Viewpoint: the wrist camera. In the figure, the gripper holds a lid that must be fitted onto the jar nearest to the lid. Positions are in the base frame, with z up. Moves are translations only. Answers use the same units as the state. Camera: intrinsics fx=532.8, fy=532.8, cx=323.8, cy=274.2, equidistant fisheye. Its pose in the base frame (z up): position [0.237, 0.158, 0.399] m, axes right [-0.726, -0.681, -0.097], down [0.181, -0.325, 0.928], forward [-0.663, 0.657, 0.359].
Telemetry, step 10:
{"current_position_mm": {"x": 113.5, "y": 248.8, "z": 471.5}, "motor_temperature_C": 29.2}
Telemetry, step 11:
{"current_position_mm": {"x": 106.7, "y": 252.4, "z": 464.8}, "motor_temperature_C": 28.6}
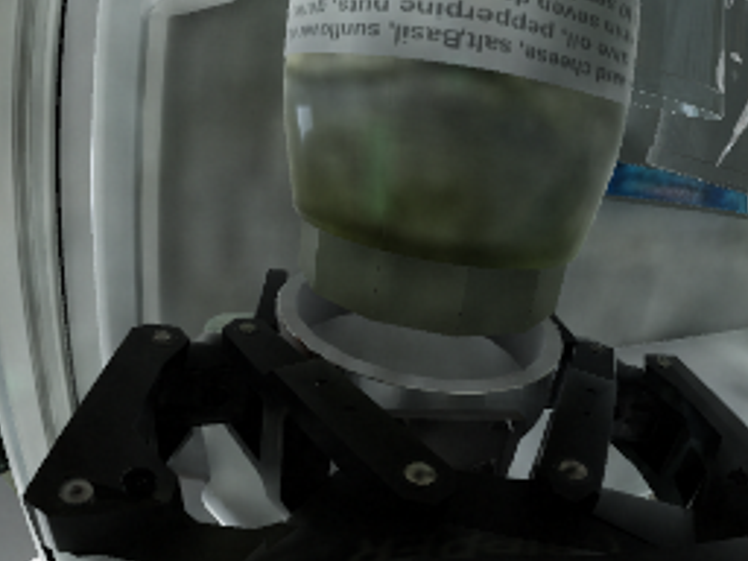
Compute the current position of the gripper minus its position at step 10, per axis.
{"x": -6.8, "y": 3.6, "z": -6.7}
